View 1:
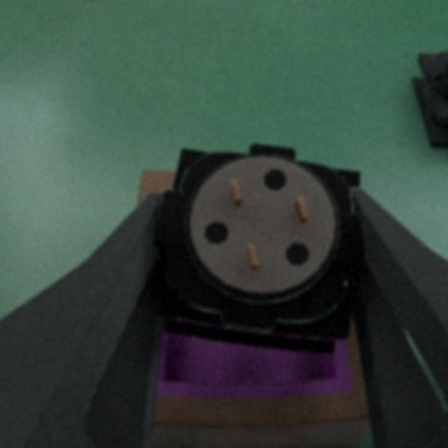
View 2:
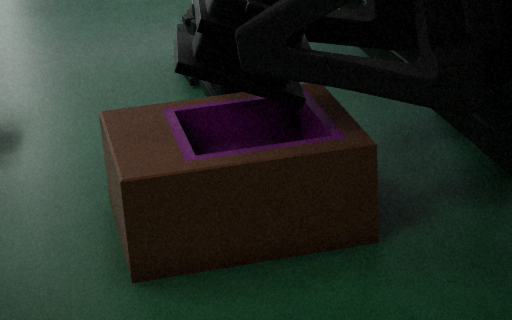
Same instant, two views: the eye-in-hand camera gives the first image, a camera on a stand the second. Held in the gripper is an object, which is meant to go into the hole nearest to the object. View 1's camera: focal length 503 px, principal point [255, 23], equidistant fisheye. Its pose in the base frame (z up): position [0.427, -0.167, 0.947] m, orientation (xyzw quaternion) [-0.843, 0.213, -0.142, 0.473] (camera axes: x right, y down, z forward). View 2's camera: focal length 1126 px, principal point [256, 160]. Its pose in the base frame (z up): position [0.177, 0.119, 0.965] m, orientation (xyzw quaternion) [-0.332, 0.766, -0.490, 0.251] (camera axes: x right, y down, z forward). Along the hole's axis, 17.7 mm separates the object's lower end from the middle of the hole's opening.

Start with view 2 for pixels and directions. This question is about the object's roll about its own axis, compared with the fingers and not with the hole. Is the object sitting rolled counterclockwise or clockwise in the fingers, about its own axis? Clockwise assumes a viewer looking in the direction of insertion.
Clockwise
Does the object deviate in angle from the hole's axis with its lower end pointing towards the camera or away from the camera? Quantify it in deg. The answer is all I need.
3° towards
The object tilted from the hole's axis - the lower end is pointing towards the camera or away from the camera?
Towards
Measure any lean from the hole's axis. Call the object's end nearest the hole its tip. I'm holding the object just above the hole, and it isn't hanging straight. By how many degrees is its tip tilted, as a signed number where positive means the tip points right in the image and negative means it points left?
-21°
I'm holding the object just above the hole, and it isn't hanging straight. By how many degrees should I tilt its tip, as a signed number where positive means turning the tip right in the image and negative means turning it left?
21°
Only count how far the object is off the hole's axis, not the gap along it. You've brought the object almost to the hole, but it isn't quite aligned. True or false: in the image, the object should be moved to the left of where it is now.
False
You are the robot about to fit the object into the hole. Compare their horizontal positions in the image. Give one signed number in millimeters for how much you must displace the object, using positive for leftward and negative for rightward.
-3.9 mm
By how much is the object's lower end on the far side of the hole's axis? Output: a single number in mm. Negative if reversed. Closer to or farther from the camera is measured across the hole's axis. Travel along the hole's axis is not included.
2.0
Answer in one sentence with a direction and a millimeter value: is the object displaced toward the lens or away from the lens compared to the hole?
It is displaced 2.0 mm away from the lens.
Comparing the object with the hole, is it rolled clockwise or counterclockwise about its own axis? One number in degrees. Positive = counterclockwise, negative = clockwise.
-9
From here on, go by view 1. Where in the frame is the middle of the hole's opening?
[244, 303]
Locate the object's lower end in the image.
[257, 258]
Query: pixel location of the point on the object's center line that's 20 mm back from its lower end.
[260, 241]
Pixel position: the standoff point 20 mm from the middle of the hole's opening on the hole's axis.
[246, 265]
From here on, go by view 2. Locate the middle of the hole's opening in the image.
[250, 122]
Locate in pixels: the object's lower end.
[235, 73]
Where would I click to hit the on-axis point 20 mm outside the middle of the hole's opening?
[246, 68]
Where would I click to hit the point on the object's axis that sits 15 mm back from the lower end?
[248, 32]
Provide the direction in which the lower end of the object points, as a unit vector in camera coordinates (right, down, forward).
[-0.31, 0.90, 0.32]
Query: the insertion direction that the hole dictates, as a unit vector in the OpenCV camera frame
[0.06, 0.92, 0.39]
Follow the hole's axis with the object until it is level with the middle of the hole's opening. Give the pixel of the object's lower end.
[238, 121]
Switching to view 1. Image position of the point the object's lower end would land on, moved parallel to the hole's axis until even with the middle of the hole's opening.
[254, 292]
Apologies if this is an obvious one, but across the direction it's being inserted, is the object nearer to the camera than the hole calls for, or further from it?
further
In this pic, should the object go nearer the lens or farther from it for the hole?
Nearer
